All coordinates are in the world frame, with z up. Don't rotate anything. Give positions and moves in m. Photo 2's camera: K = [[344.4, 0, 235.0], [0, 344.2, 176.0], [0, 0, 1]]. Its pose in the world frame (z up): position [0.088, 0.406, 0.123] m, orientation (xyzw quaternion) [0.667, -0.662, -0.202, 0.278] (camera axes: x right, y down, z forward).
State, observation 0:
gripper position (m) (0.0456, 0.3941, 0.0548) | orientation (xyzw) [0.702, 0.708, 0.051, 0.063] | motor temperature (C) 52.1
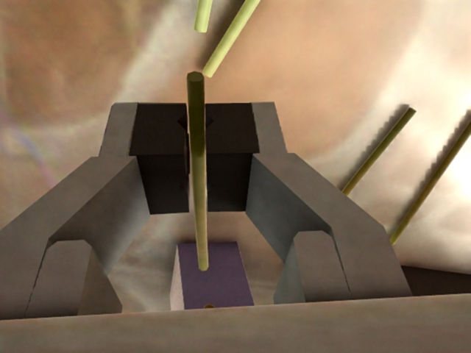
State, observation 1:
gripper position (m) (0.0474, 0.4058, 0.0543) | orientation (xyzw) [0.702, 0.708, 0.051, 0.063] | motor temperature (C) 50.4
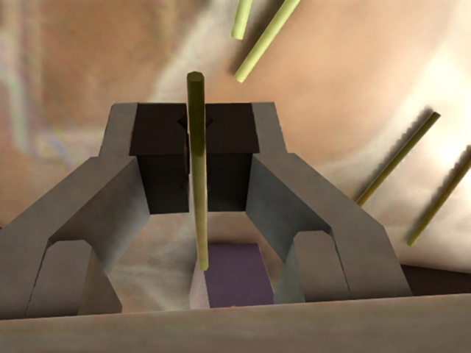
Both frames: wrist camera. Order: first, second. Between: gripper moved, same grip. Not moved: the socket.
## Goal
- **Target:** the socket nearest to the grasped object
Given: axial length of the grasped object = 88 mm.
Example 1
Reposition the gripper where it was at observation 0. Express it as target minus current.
(-0.0018, -0.0117, 0.0005)
